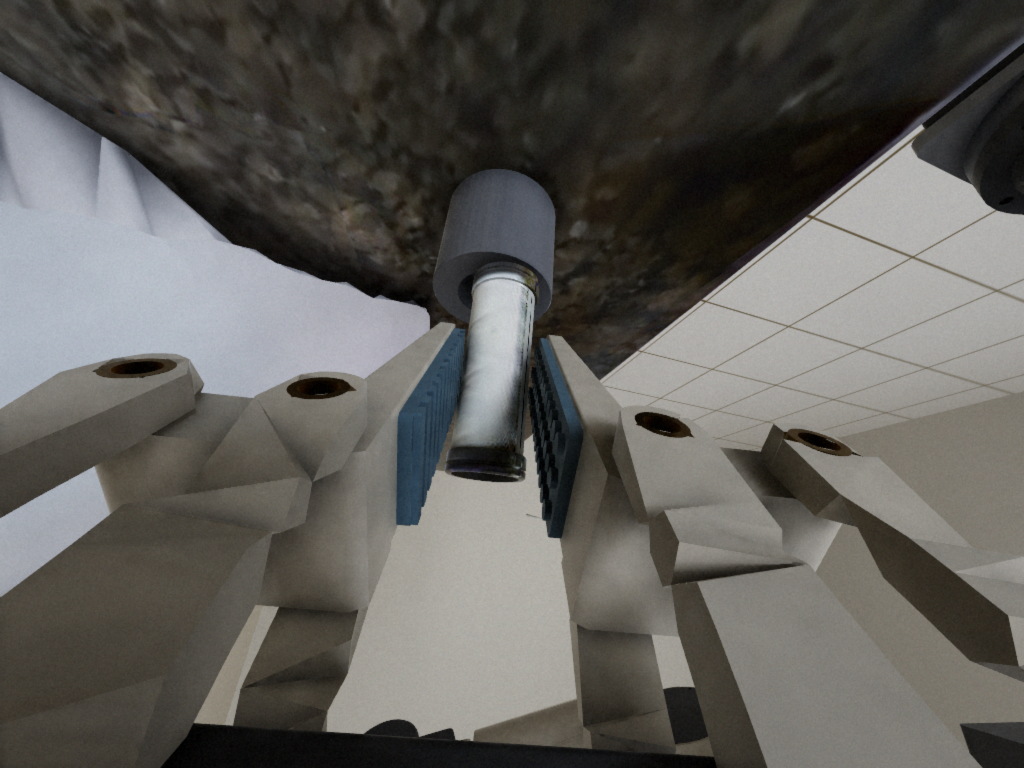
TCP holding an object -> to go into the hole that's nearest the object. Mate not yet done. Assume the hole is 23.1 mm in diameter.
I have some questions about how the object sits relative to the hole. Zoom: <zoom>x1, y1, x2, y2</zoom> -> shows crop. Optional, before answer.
<zoom>290, 120, 700, 530</zoom>
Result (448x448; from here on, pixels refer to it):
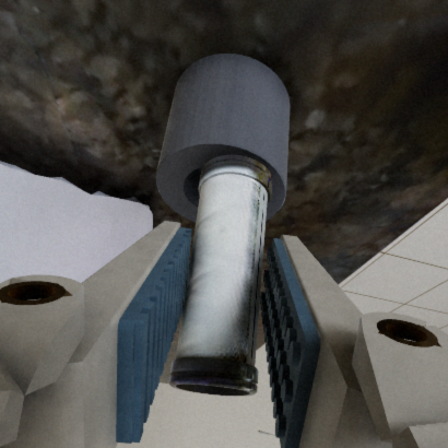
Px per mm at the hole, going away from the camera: 2.1
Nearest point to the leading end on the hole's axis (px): (220, 198)
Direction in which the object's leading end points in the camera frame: [0.08, -0.93, 0.37]
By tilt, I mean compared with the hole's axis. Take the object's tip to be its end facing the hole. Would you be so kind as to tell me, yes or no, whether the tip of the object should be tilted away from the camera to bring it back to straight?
Yes
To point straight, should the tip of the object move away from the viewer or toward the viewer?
away
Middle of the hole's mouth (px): (220, 192)
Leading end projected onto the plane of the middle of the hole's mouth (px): (237, 171)
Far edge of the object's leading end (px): (233, 198)
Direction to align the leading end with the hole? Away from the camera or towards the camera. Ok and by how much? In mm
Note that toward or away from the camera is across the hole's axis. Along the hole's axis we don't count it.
10.3 mm away
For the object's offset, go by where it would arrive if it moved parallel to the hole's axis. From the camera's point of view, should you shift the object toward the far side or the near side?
The far side
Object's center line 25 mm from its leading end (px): (228, 257)
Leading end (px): (236, 177)
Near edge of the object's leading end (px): (240, 153)
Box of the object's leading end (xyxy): [200, 153, 272, 198]
